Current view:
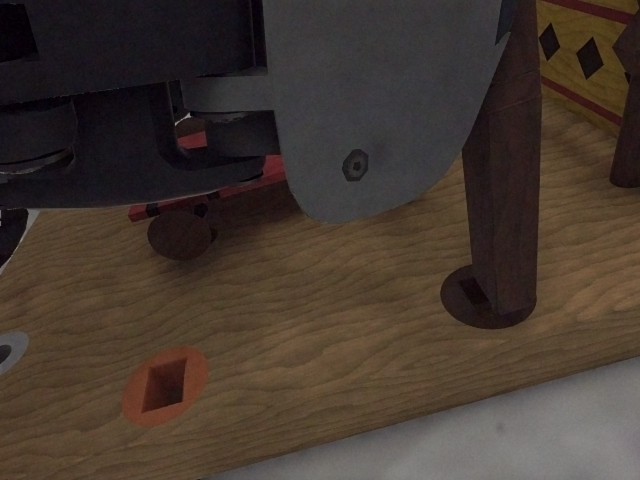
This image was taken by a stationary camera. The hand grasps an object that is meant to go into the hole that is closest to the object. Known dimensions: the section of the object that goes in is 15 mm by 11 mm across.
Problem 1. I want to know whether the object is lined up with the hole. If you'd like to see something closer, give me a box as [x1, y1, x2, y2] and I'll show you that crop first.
[290, 130, 640, 480]
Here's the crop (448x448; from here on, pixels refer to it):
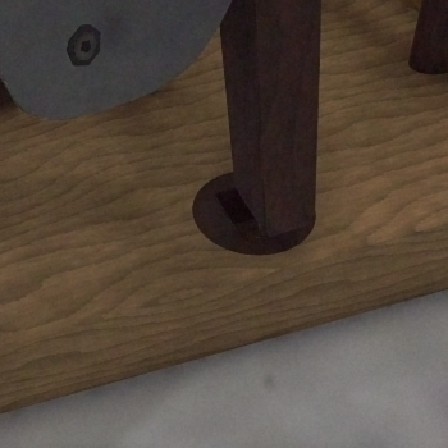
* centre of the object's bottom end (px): (273, 211)
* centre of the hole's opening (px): (252, 209)
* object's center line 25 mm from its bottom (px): (270, 127)
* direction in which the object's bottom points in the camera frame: [0.28, 0.74, 0.61]
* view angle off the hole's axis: 43.1°
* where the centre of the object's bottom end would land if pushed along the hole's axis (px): (272, 231)
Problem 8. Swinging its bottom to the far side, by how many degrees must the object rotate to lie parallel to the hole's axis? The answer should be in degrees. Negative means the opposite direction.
-1.8
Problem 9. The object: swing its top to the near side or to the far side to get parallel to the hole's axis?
far side
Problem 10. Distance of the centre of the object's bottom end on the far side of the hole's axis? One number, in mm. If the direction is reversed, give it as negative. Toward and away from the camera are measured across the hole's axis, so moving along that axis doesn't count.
-7
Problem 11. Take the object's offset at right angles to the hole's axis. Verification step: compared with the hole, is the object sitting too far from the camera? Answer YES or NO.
NO
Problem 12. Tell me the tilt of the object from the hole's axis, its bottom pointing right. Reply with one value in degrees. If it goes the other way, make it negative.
3.2
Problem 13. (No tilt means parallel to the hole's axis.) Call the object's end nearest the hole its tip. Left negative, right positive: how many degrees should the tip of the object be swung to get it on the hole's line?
-3.2°
